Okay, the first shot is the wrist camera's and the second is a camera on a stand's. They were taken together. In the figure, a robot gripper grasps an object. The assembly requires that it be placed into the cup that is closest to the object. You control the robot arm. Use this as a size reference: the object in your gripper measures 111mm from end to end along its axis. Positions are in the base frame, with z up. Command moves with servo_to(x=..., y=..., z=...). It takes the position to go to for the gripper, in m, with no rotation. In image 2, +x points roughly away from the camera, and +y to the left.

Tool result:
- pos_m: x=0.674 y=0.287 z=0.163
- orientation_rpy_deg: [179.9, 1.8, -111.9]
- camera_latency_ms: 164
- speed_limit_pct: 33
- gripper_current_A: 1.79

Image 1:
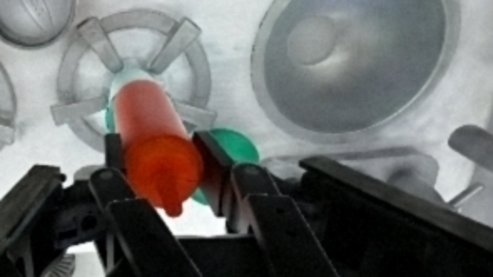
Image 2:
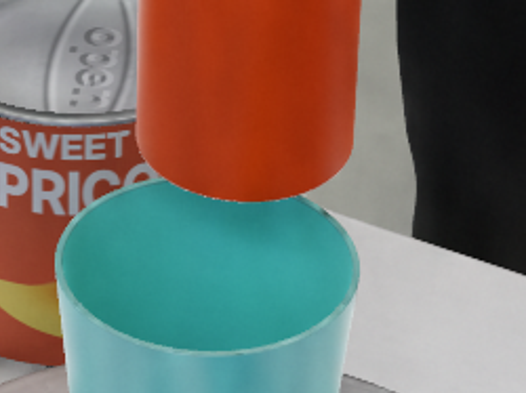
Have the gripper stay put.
servo_to(x=0.674, y=0.287, z=0.163)
